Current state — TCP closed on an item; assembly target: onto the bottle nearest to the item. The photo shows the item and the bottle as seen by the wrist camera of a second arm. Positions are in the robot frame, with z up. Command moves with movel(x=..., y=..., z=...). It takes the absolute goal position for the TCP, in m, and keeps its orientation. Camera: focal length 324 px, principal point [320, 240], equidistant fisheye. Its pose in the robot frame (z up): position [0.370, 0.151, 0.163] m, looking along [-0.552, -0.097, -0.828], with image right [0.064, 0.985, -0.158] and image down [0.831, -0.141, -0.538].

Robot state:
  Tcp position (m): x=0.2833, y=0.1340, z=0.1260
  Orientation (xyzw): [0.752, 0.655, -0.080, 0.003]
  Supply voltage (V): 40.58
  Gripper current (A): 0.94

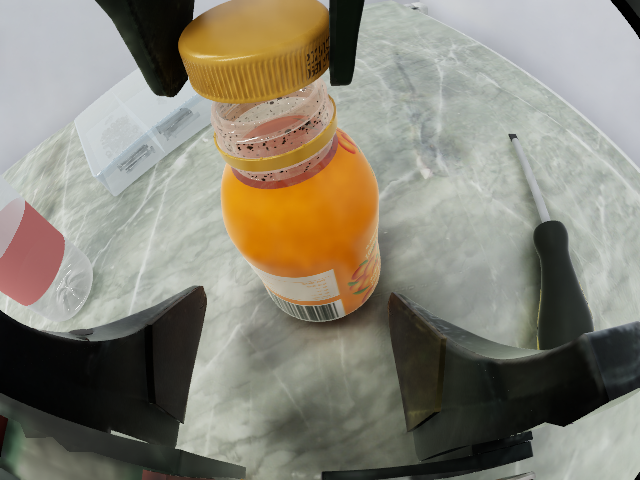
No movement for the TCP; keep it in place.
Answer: movel(x=0.2833, y=0.1340, z=0.1260)
